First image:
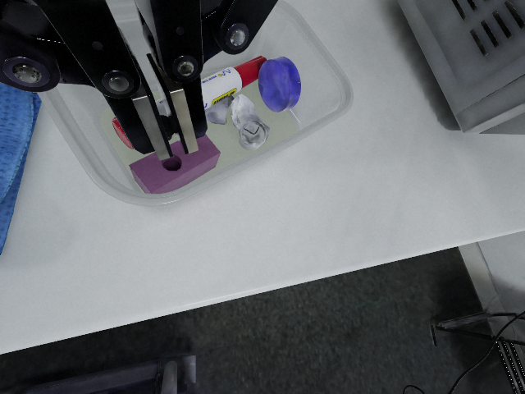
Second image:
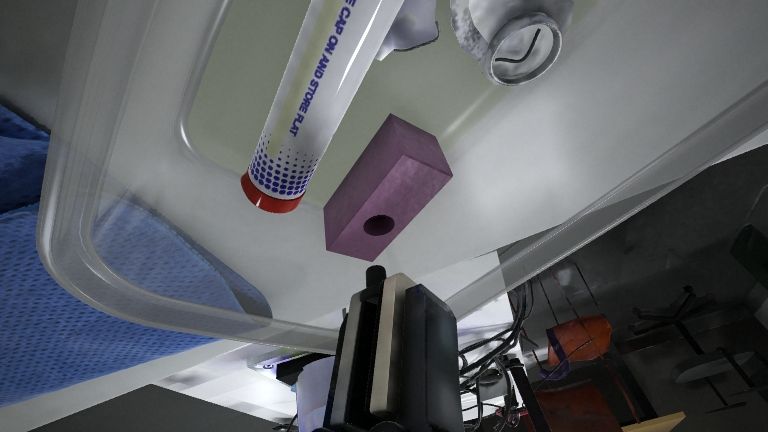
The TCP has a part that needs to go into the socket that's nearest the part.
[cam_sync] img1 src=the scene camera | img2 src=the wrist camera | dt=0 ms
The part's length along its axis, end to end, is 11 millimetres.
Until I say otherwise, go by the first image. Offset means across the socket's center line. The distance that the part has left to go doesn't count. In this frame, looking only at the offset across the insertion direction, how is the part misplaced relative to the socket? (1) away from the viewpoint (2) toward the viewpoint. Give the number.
1
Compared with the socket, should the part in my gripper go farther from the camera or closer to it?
It should go closer to the camera.
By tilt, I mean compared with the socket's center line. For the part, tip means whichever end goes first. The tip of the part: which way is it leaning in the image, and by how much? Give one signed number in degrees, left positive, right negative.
-5°
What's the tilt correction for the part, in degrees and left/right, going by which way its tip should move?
5° left
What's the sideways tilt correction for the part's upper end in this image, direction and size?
Right, 5°
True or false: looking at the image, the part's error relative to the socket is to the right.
False
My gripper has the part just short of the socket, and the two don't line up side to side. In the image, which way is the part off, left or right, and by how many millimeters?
Left, 2 mm
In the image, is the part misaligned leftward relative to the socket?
Yes
